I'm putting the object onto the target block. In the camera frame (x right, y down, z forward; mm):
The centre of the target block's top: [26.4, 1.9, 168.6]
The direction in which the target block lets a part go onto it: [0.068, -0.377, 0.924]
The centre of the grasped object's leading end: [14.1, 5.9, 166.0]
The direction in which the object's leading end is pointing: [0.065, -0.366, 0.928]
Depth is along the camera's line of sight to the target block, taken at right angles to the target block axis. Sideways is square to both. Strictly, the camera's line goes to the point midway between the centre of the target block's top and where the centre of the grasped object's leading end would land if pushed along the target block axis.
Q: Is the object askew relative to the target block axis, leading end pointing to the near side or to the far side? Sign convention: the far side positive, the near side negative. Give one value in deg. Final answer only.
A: 1

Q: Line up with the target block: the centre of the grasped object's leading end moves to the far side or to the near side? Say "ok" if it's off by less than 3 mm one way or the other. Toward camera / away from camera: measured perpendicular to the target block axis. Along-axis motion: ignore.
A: ok

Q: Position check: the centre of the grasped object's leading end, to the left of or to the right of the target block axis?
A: left
